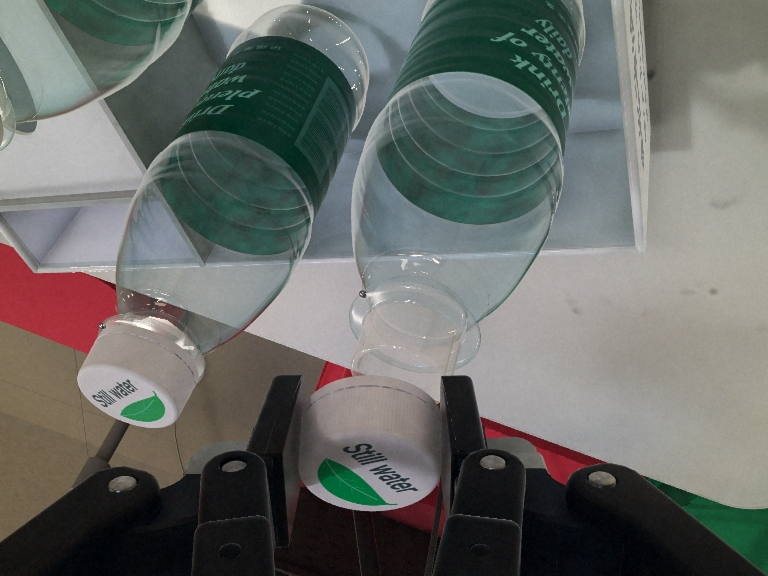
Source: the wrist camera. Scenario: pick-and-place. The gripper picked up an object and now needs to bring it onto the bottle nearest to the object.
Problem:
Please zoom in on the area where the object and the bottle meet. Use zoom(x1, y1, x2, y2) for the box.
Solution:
zoom(240, 340, 470, 570)
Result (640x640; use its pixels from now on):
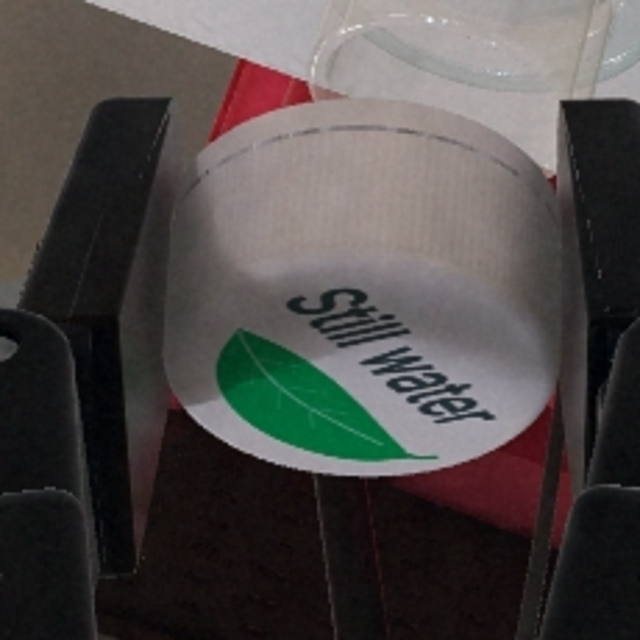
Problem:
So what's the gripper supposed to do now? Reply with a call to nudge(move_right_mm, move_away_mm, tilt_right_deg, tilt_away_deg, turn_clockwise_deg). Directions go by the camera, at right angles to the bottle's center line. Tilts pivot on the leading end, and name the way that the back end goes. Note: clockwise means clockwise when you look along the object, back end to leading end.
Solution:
nudge(3.5, -0.2, -13, 7, 0)
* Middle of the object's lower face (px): [366, 220]
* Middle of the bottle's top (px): [442, 109]
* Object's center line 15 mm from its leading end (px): [361, 374]
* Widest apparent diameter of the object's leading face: 388 px
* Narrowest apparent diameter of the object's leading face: 235 px
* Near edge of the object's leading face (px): [397, 97]
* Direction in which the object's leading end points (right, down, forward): [0.02, -0.69, 0.72]
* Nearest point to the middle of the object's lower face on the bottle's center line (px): [405, 232]
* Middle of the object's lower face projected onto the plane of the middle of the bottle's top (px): [405, 98]
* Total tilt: 14 deg
